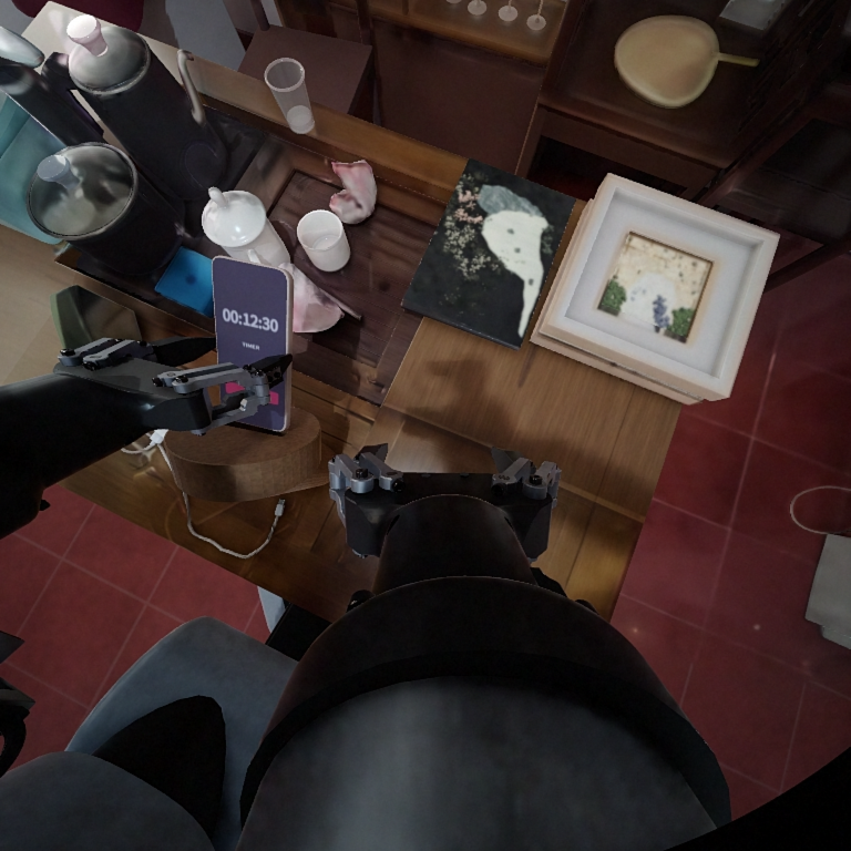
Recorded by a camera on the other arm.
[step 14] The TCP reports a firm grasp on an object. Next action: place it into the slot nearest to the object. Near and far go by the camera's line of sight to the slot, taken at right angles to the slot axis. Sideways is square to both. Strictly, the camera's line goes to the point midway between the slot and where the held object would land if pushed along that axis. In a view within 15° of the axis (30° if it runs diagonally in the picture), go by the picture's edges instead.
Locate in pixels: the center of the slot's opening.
(252, 427)
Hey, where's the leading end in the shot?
(256, 425)
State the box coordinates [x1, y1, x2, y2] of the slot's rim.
[213, 418, 289, 437]
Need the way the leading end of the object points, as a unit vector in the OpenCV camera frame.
[-0.20, 0.92, 0.34]
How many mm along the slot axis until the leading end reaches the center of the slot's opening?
3.8 mm
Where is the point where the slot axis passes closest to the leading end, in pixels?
(251, 424)
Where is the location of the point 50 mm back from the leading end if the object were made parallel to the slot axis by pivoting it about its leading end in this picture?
(250, 382)
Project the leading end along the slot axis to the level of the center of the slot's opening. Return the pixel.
(256, 428)
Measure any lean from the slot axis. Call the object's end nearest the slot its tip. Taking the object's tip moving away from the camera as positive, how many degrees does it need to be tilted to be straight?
3.4°
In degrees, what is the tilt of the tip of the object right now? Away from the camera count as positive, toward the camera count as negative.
-3.4°
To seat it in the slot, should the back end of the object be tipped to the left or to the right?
left
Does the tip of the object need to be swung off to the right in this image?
Yes.
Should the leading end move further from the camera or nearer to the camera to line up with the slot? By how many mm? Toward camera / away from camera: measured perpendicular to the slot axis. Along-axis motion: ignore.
Hard to tell from this view: somewhere between 2.0 mm nearer and 9.0 mm further. A closer look or another angle would help.
